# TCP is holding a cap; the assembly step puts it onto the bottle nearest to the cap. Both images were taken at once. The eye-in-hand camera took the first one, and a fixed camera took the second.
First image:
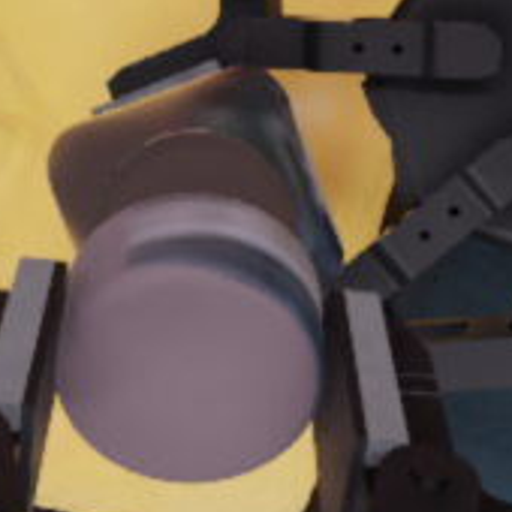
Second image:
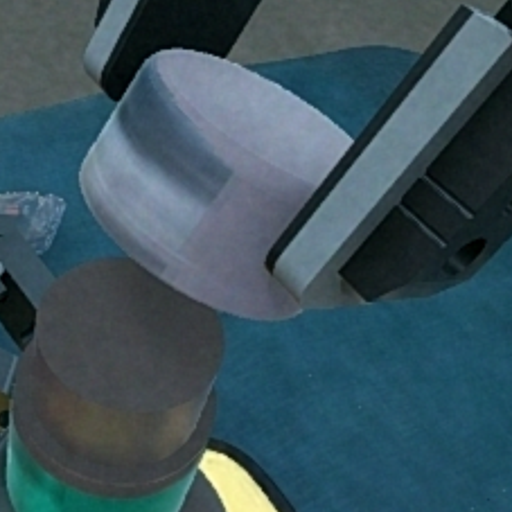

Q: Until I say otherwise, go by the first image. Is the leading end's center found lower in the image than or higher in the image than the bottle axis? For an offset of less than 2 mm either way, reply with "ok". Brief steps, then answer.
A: Leading end at (193, 303), bottle at (196, 240)
Gap along the axis ≈ 20.6 mm
Pushed straight on, it lands at (194, 288)
Its miss has a component of 48.4 px down in the image
Scale that way ≈ 5.91 px/mm
Offset = 48.4 / 5.91 = 8.2 mm
Answer: Lower
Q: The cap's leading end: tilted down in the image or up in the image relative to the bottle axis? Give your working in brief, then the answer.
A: Leading end at (193, 303)
20 mm back along its center line: (189, 381)
If it were straight, that would be at (191, 321)
The difference has a component of 62.5 px down in the image
At about 7.1 px/mm, that's 62.5 / 7.1 = 8.8 mm
Its tail end leans asin(8.8 / 20) = 26° that way, so its leading end points up in the image
Answer: Up
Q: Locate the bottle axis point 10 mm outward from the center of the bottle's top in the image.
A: (195, 244)
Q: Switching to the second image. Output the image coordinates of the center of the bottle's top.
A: (129, 328)
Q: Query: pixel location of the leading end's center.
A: (193, 229)
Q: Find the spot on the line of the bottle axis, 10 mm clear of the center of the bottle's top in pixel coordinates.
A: (138, 292)
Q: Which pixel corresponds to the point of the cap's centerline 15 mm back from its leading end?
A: (249, 150)
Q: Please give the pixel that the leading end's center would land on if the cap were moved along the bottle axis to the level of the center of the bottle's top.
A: (168, 308)
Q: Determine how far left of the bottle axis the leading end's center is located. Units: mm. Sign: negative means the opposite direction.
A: -5.3
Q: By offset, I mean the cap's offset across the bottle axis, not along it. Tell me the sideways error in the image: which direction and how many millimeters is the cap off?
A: Right, 5.3 mm
